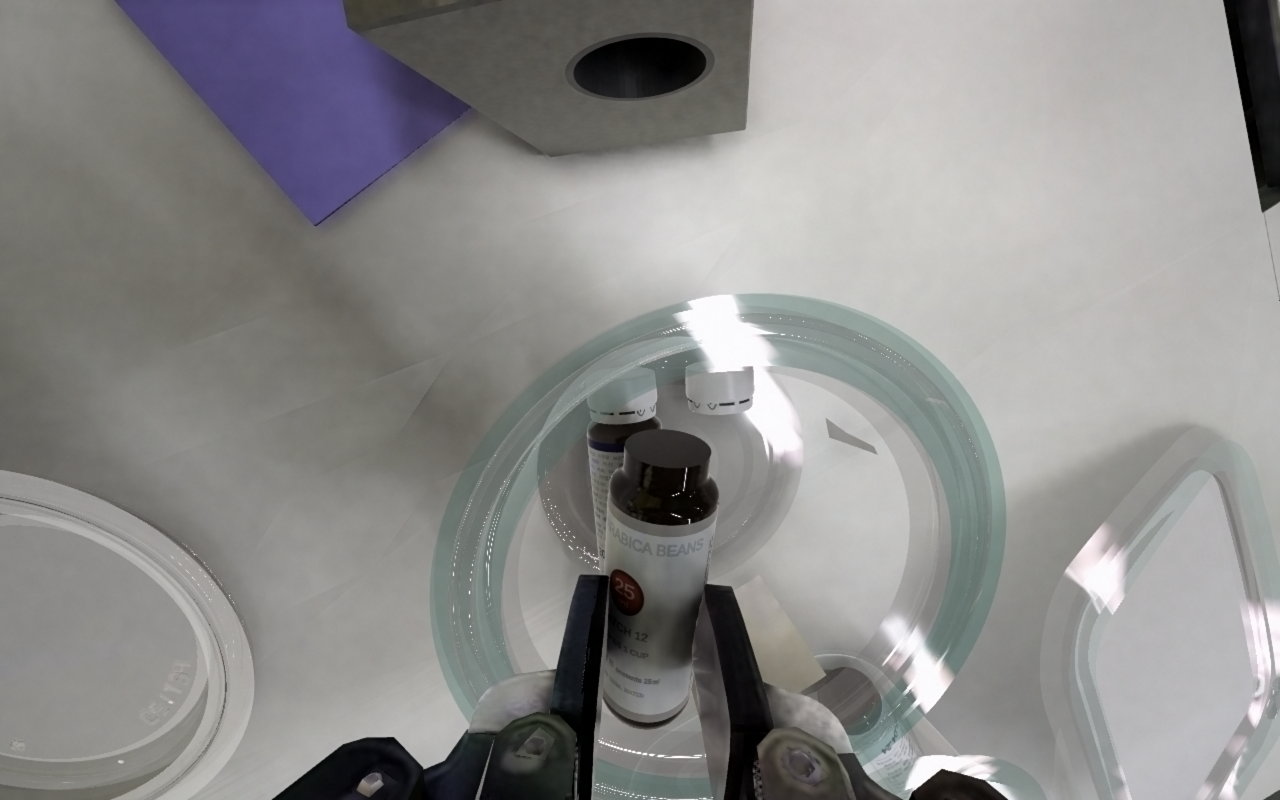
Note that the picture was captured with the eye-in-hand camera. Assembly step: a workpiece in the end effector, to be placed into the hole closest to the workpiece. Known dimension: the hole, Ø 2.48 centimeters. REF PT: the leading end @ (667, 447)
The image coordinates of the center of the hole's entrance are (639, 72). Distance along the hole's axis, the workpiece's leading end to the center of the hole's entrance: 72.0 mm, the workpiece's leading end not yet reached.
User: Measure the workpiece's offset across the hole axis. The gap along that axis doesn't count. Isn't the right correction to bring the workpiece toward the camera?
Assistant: No

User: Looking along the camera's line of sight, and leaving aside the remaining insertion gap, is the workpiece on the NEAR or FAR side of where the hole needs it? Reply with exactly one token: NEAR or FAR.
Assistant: NEAR

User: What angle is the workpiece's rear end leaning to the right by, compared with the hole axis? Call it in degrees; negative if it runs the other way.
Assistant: -8

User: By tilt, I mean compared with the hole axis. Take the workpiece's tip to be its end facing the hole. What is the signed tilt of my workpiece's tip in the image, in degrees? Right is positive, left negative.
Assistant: 8°

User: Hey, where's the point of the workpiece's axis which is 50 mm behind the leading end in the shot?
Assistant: (650, 628)

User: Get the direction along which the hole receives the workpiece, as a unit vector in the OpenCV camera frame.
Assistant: [-0.07, -0.97, -0.24]

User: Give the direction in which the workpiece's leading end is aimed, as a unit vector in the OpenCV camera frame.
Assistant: [0.07, -0.94, -0.35]

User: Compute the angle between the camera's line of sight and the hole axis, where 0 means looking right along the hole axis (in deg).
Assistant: 69°

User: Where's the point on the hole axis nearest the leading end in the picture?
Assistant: (663, 435)

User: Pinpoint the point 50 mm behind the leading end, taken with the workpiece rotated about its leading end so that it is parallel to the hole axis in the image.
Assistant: (680, 646)

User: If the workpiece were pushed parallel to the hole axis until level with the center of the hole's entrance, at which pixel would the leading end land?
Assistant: (643, 52)
